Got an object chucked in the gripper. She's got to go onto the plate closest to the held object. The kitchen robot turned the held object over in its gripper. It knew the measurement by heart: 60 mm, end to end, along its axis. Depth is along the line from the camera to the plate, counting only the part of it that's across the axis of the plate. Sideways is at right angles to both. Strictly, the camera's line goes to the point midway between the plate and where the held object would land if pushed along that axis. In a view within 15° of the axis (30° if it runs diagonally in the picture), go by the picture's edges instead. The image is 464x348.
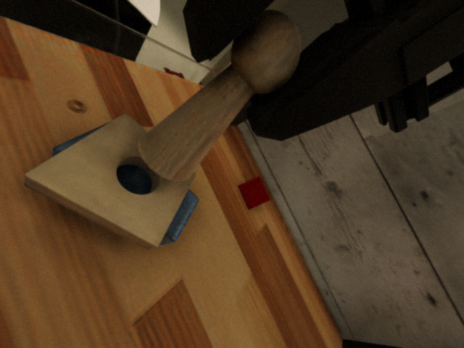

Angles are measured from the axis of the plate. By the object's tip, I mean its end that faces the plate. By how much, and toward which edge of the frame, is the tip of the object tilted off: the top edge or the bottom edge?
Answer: 4° toward the bottom edge

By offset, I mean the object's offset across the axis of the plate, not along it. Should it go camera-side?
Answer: Yes.

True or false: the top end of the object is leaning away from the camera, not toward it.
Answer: True
